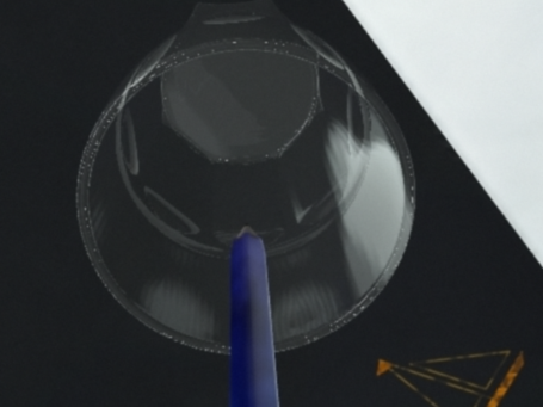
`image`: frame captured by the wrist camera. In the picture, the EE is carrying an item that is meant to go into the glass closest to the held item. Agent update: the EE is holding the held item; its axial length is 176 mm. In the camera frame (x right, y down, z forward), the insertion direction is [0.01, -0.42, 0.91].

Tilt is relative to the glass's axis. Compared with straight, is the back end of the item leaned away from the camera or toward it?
Toward the camera

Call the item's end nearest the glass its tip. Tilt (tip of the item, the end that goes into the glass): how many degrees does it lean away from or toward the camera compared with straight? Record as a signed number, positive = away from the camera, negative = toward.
3°

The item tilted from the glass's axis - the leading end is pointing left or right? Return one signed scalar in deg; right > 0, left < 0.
0

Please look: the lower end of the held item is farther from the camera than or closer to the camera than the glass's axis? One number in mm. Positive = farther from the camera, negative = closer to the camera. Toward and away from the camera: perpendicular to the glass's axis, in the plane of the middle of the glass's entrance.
2.9

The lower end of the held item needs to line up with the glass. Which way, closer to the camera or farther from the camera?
closer
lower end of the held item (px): [246, 224]
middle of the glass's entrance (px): [245, 209]
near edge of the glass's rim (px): [237, 49]
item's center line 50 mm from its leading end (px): [250, 315]
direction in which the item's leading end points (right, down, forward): [0.02, -0.37, 0.93]
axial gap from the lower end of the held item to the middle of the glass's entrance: 1.8 mm
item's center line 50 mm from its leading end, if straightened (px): [252, 329]
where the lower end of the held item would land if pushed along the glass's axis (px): [246, 221]
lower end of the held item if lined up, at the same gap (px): [245, 212]
